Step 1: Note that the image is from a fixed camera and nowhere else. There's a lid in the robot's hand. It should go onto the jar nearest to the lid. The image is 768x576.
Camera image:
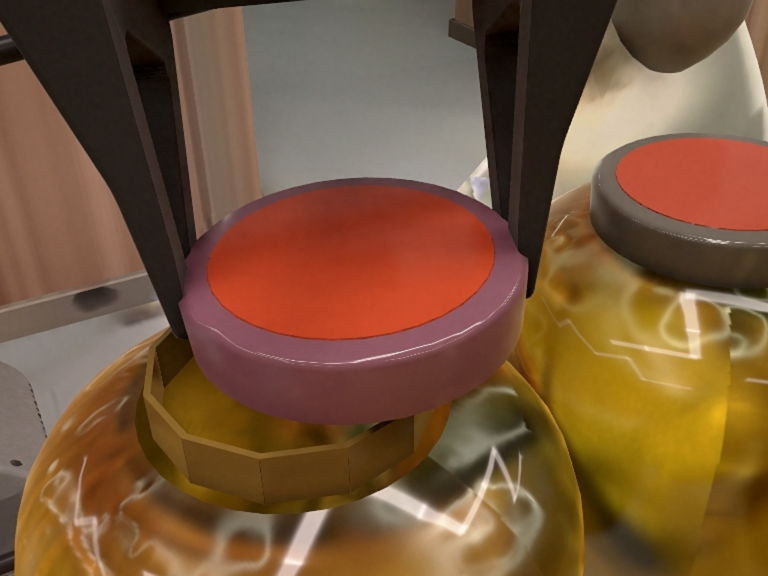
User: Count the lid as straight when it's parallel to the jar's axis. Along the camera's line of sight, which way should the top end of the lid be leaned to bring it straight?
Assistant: Away from the camera
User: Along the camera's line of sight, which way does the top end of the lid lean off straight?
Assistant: Toward the camera
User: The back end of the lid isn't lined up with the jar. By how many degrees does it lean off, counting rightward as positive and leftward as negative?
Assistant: -3°
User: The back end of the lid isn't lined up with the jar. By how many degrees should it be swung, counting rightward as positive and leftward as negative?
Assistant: +3°
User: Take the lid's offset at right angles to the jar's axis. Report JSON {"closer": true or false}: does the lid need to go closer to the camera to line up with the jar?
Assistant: {"closer": true}
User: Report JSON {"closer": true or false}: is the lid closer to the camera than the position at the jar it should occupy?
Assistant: {"closer": false}
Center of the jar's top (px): [292, 353]
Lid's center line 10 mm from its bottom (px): [352, 271]
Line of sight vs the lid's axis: 54°
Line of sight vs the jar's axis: 53°
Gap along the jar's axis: 4.8 mm
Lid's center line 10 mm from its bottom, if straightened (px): [354, 270]
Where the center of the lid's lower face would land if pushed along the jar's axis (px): [357, 327]
